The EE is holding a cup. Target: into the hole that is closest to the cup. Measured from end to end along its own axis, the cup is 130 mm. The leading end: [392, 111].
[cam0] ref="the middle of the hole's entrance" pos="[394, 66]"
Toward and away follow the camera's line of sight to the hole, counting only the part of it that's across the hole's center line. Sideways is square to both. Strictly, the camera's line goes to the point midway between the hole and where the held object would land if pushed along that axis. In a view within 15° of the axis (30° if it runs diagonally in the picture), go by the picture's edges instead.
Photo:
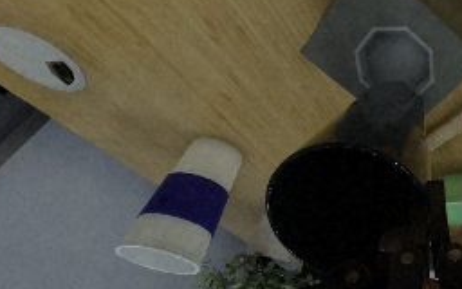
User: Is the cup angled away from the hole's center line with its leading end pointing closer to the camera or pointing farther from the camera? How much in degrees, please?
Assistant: 9° farther
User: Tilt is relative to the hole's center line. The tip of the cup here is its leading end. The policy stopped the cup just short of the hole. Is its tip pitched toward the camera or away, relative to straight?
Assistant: Its tip is pitched away from the camera.
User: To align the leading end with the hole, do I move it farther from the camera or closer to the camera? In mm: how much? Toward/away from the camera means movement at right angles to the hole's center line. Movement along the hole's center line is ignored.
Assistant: 31.2 mm closer
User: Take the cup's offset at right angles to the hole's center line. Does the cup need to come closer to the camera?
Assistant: Yes.
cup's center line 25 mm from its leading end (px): [386, 124]
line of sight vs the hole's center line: 26°
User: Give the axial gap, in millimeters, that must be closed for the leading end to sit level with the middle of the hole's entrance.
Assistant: Unclear from this far: about 0 to 16 mm. A closer look would settle it.
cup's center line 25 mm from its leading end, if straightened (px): [385, 129]
